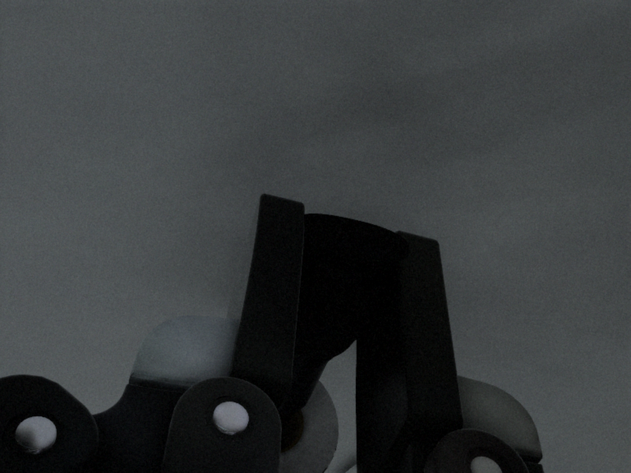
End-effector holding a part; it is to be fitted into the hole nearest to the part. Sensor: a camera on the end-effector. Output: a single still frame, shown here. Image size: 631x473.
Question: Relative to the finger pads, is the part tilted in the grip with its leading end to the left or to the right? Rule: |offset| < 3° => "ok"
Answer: ok

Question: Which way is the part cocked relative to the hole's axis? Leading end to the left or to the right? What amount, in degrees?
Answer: Right, 2°

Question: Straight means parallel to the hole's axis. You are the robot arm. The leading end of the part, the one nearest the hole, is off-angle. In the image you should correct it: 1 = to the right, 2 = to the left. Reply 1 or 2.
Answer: 2

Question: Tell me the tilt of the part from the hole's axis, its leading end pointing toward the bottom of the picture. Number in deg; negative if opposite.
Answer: 7

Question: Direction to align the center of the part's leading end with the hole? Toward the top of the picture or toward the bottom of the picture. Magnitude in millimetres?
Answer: Down, 2.6 mm

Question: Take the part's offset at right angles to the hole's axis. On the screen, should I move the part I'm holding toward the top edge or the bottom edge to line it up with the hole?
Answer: bottom
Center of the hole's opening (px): (270, 420)
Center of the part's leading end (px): (283, 390)
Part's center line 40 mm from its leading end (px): (339, 266)
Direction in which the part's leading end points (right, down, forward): [-0.26, 0.65, 0.72]
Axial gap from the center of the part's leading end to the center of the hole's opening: 10.2 mm
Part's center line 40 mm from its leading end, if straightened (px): (349, 293)
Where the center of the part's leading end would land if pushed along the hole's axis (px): (270, 408)
